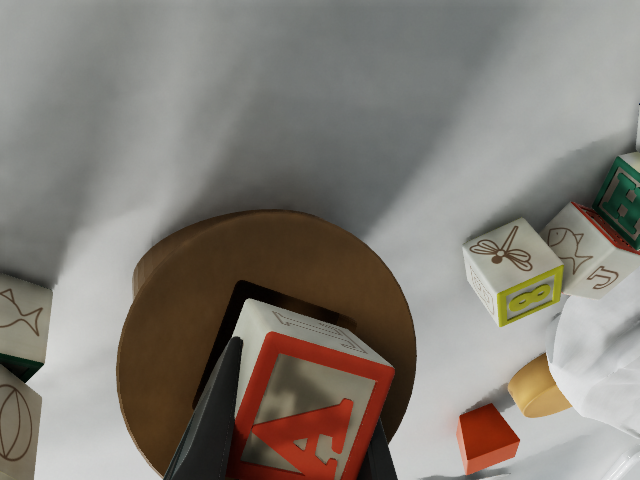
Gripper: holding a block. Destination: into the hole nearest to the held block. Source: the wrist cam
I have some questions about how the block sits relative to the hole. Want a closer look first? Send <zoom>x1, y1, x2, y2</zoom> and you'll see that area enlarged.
<zoom>130, 190, 420, 480</zoom>
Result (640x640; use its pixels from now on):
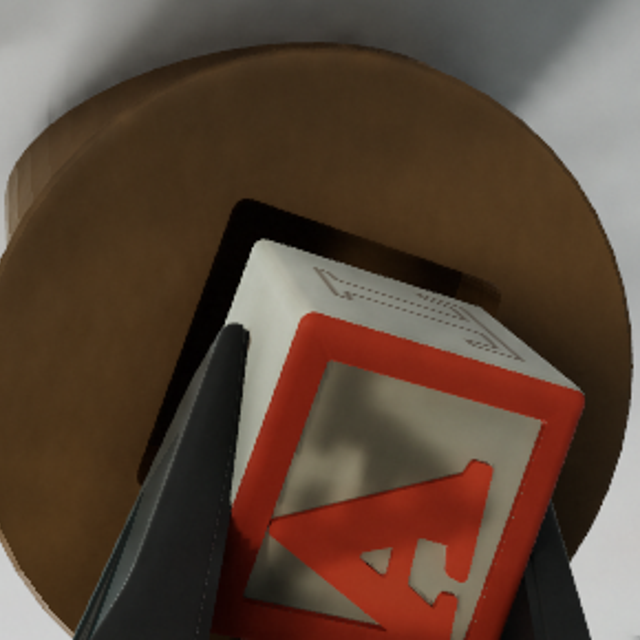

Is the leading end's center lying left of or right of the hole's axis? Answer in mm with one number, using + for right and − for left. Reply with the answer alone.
0

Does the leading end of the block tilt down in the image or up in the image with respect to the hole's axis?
Up
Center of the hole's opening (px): [326, 382]
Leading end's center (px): [330, 391]
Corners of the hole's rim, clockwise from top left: [237, 194], [505, 285], [412, 562], [131, 487]
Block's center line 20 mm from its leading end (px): [373, 461]
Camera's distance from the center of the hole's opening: 13.6 cm
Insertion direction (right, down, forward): [-0.24, 0.01, 0.97]
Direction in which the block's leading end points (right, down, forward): [-0.29, -0.10, 0.95]
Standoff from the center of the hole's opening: 5 mm
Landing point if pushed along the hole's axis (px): [324, 381]
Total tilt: 7°
